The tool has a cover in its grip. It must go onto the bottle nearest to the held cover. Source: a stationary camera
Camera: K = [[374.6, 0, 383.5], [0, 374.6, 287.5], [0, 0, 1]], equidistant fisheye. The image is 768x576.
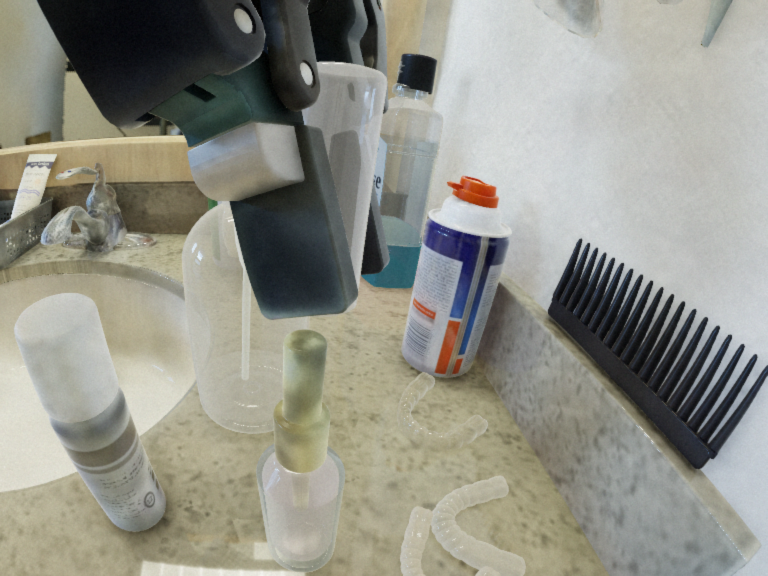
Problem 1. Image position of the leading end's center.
(315, 297)
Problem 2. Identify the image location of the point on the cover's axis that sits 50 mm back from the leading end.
(337, 87)
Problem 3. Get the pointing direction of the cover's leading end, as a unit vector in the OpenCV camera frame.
[-0.14, 0.92, 0.37]
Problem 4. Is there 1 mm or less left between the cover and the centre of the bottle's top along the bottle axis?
No
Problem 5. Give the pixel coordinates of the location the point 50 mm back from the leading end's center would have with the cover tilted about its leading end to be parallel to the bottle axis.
(337, 86)
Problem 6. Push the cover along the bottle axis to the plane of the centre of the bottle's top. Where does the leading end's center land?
(312, 341)
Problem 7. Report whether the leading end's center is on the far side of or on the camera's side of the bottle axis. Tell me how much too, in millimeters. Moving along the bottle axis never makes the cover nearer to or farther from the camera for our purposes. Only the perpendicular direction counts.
Camera's side, 0.6 mm
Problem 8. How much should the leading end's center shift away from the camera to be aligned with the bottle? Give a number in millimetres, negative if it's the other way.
0.6
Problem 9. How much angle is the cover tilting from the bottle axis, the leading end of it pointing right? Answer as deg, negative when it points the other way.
0
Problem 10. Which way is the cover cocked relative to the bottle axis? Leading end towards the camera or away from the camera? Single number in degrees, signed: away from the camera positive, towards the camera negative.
-4
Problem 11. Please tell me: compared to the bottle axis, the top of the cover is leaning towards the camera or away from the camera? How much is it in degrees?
Away, 4°
